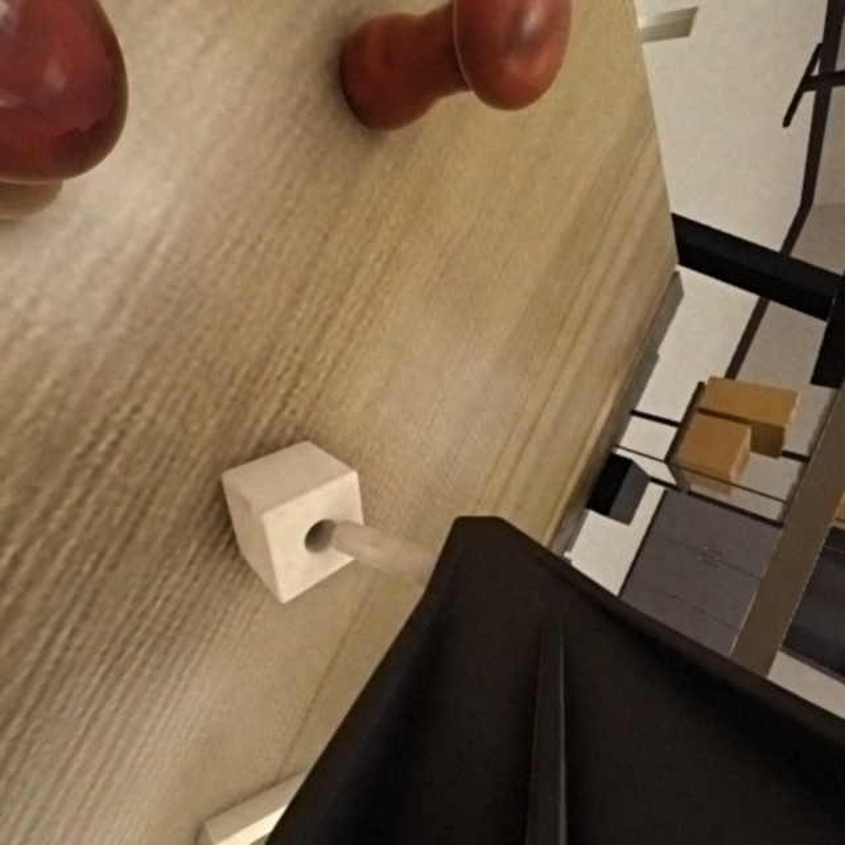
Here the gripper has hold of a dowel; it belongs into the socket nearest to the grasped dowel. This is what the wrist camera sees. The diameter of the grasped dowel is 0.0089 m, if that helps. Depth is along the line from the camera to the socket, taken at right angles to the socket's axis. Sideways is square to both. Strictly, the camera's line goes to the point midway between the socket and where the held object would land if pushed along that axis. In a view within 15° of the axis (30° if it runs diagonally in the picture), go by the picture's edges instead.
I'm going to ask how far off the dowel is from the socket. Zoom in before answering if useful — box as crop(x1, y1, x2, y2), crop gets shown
crop(270, 470, 460, 660)
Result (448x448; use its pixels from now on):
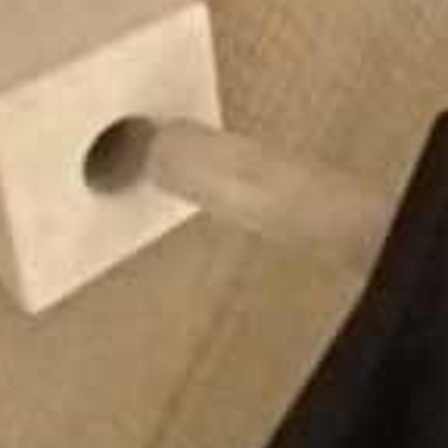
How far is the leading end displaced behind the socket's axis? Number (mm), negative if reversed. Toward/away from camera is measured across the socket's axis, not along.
+4.4
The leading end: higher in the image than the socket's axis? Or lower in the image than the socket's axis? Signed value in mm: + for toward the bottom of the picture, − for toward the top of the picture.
-3.9
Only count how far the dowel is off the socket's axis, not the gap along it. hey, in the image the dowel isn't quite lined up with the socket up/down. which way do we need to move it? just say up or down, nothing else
down
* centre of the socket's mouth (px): (124,158)
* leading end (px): (173,153)
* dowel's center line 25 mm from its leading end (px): (334,215)
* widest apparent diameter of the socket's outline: 93 px
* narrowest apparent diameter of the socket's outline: 61 px
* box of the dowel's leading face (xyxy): [144, 117, 200, 190]
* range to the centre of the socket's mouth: 12.3 cm
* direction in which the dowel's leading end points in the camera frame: [-0.79, -0.10, 0.60]
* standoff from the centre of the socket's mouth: 1.4 mm
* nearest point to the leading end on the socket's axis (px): (131,163)
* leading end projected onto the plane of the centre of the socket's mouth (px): (166,148)
